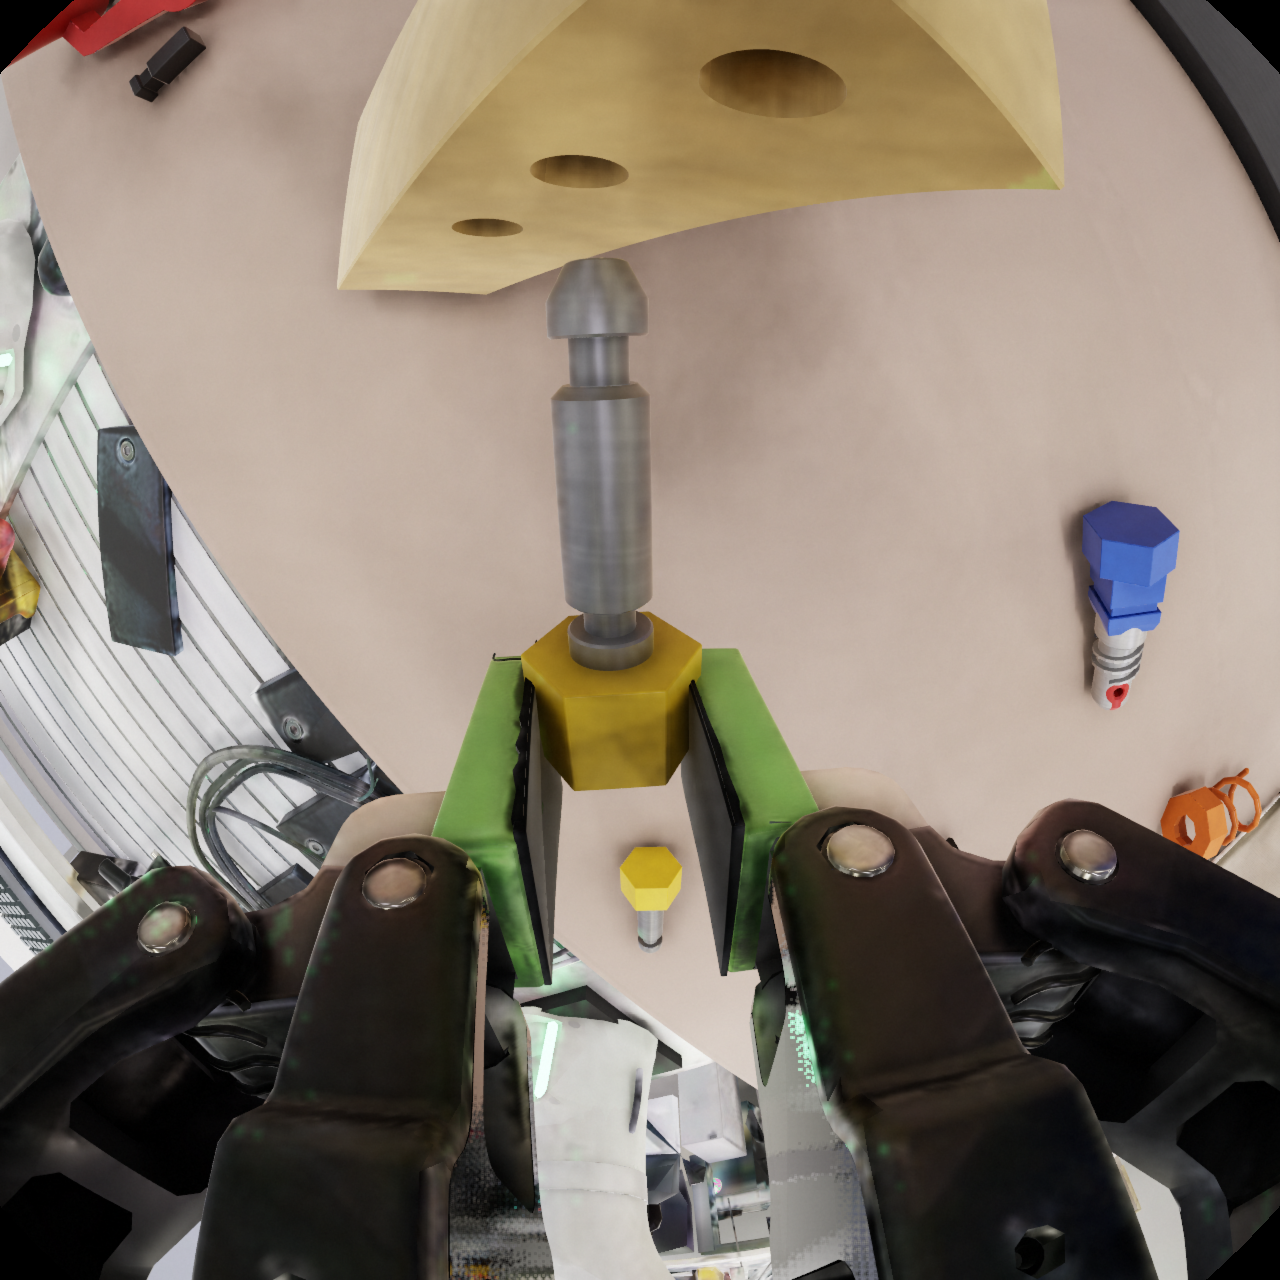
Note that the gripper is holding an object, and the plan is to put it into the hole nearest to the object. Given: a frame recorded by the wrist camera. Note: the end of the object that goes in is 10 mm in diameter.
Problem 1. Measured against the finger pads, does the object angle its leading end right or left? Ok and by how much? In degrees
1° right
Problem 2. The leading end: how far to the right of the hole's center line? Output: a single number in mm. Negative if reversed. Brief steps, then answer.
Leading end at [595, 261], hole at [579, 172]
Gap along the axis ≈ 12.9 mm
Pushed straight in, it lands at [607, 146]
Its miss has a component of 25.3 px right
Scale that way ≈ 9.56 px/mm
Offset = 25.3 / 9.56 = 2.6 mm
Answer: 2.6
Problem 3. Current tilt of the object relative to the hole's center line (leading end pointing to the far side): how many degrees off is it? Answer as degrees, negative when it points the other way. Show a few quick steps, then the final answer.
Leading end at [595, 261]
50 mm back along its center line: [614, 696]
If it were straight, that would be at [568, 718]
The difference has a component of 18.9 px to the far side
At about 4.19 px/mm, that's 18.9 / 4.19 = 4.5 mm
Its tail end leans asin(4.5 / 50) = 5° that way, so its leading end points to the near side
Answer: -5
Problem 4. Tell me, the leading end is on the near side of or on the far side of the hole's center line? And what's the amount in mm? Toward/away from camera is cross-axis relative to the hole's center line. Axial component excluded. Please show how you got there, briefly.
Leading end at [595, 261], hole at [579, 172]
Gap along the axis ≈ 12.9 mm
Pushed straight in, it lands at [607, 146]
Its miss has a component of 27.7 px to the near side
Scale that way ≈ 3.32 px/mm
Offset = 27.7 / 3.32 = 8.3 mm
Answer: 8.3 mm to the near side
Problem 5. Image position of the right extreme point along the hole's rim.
[628, 176]
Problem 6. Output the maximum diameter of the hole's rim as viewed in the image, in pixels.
99
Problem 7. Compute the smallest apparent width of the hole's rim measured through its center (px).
33
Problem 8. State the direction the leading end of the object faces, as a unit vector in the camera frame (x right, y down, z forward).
[-0.02, -0.87, -0.49]
